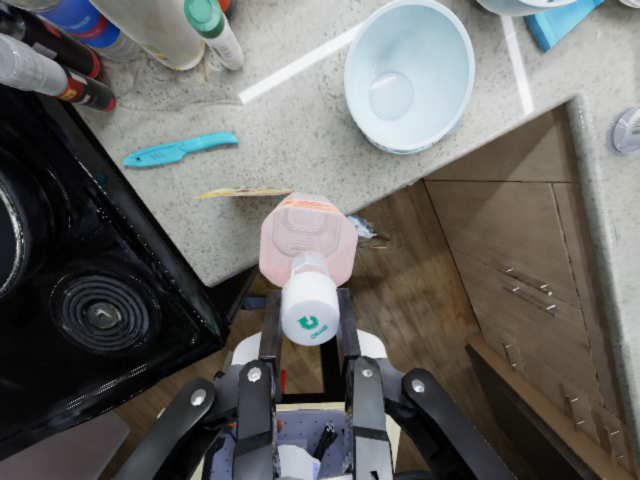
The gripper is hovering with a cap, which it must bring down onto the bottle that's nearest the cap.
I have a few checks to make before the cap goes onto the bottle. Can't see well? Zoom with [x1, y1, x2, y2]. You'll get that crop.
[260, 230, 360, 330]
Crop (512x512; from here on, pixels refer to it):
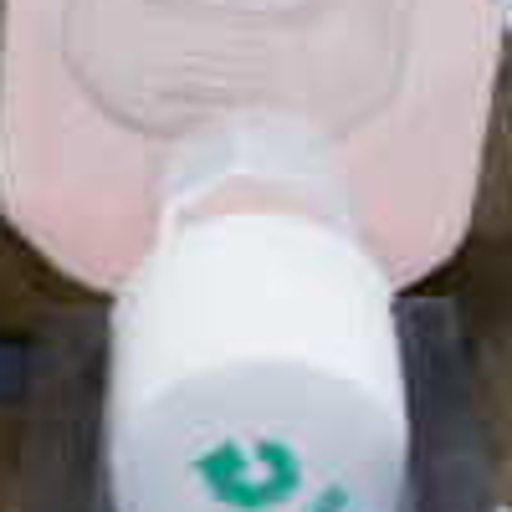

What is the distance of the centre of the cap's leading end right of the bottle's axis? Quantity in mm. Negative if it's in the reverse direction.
-0.3

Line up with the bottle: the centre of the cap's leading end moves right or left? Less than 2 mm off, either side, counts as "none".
none

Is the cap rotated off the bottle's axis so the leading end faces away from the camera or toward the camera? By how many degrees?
Toward, 7.5°

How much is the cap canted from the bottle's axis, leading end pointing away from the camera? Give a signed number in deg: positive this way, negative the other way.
-7.5

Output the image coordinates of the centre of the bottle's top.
(254, 260)

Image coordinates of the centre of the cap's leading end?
(255, 336)

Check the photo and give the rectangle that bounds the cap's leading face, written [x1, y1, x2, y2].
[110, 212, 398, 450]

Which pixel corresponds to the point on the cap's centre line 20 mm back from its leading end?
(259, 458)

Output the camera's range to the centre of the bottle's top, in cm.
15.9 cm

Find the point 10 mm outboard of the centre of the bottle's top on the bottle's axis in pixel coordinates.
(256, 294)

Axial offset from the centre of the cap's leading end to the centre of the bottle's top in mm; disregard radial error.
20.4 mm

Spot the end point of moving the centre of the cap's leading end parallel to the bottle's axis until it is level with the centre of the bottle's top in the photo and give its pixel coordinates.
(252, 260)

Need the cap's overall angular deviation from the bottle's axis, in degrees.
7.5°

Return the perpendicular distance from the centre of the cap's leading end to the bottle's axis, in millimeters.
0.3 mm
